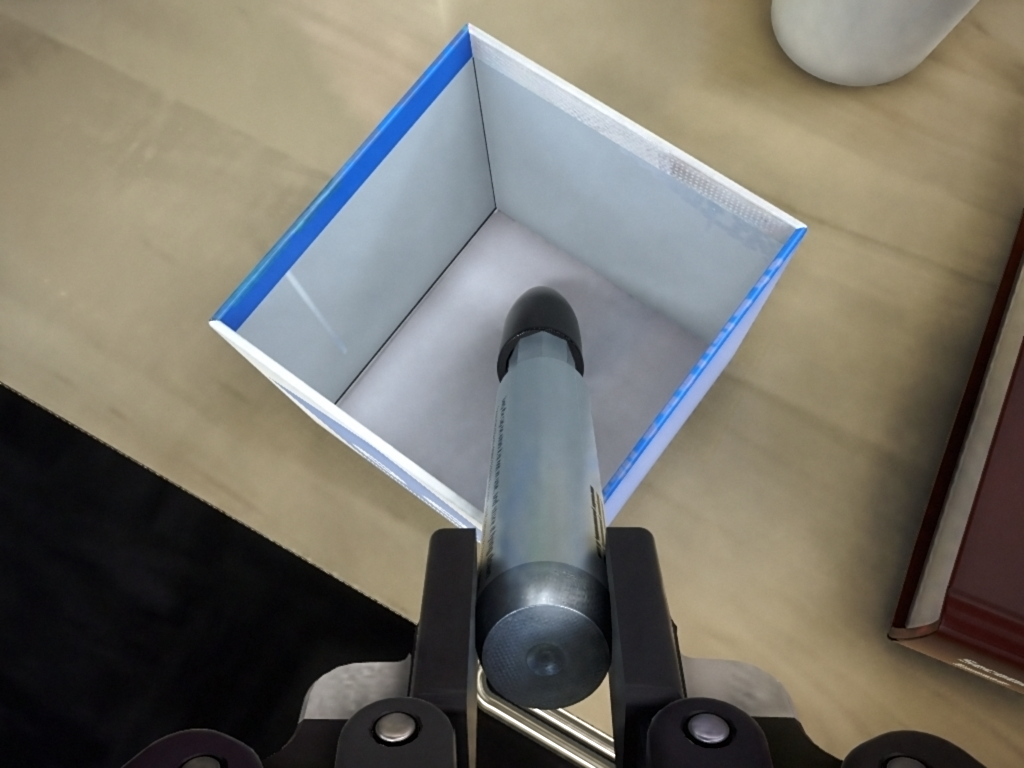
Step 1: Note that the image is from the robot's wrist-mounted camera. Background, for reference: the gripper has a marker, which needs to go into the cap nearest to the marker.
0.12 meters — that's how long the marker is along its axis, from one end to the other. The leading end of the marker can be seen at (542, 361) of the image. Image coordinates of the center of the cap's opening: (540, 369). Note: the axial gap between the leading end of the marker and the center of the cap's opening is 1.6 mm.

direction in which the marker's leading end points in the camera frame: [0.03, -0.37, 0.93]
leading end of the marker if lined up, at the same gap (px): (540, 372)
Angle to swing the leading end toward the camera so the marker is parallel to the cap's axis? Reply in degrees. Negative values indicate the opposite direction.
1
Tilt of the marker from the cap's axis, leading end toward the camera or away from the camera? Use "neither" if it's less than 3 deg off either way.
neither
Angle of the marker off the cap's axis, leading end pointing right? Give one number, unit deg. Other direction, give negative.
0
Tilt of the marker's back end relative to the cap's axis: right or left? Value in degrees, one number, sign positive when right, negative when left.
0
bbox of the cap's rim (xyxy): [505, 336, 575, 401]
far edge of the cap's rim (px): (539, 402)
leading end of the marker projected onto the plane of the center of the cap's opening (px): (542, 359)
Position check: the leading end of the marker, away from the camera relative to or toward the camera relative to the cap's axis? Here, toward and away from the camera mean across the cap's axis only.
toward
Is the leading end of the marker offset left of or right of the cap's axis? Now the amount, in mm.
0 mm
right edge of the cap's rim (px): (575, 370)
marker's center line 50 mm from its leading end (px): (541, 447)
